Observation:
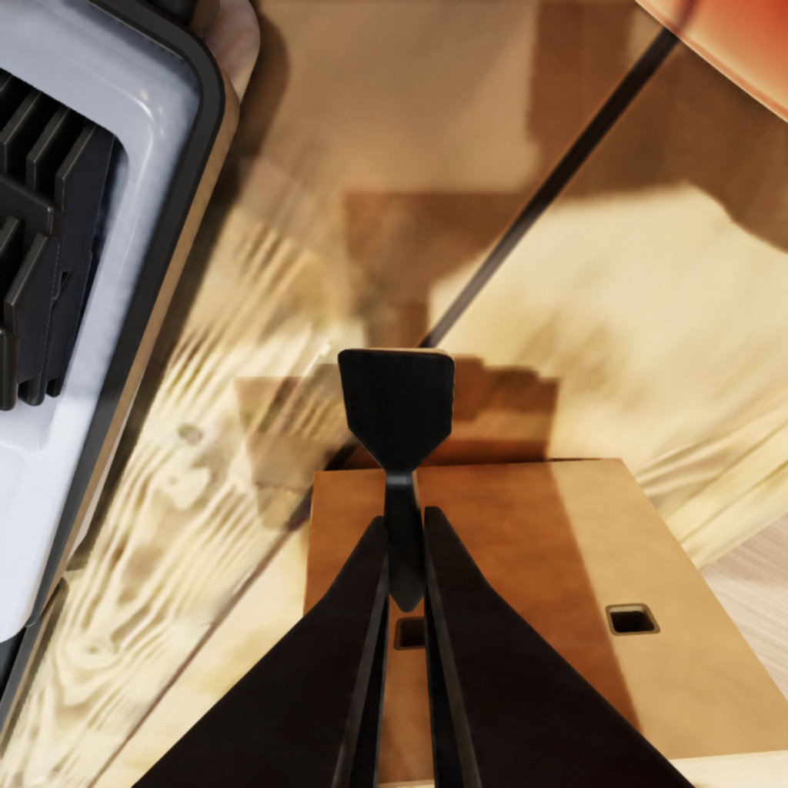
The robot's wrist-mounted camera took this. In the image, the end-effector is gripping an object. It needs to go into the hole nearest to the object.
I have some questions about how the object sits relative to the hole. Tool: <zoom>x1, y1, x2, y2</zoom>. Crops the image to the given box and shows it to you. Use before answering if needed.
<zoom>290, 470, 530, 710</zoom>
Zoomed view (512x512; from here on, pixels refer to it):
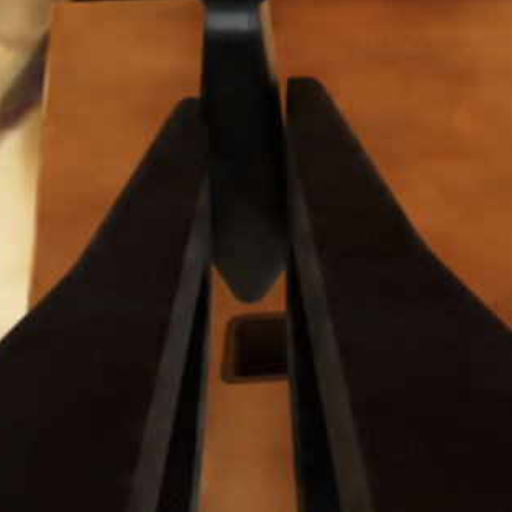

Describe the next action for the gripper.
Swing the object's back end 3.2 degrees right, pivoting on its leading end. Move the object 2.6 mm right and 4.3 mm to the far side. Then slide it straight in.

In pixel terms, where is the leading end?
[253, 289]

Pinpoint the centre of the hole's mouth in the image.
[273, 345]

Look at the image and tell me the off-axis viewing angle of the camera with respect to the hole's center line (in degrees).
33.4

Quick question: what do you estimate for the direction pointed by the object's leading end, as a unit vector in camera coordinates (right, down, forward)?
[0.05, 0.84, 0.54]

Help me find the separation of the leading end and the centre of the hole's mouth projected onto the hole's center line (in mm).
16.2

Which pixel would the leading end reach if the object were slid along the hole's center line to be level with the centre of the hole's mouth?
[249, 378]

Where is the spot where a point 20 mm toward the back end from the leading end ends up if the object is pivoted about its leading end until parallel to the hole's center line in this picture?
[259, 160]
